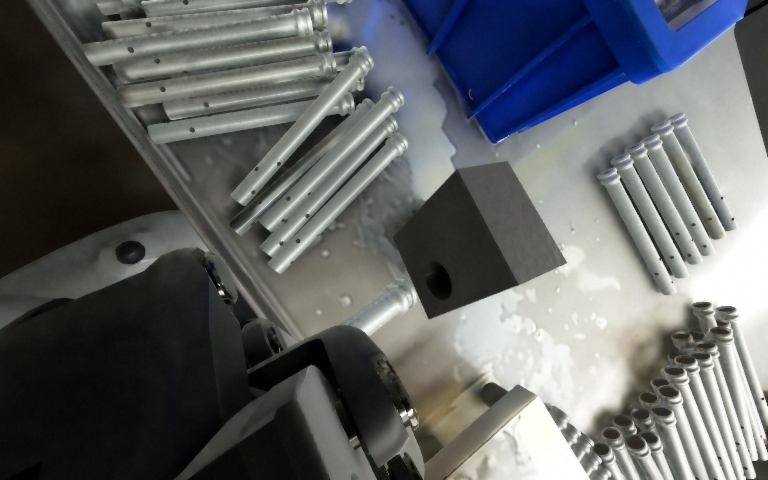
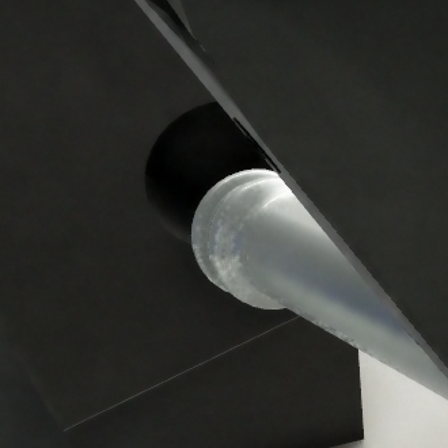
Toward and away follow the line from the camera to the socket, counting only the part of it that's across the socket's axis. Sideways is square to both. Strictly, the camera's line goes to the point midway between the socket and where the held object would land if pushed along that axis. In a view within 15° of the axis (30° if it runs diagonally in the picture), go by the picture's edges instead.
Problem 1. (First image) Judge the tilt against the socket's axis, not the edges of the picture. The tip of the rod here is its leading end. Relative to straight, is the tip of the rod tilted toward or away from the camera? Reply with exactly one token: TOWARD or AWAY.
AWAY
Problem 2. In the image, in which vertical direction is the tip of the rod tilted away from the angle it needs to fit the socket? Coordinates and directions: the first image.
Up
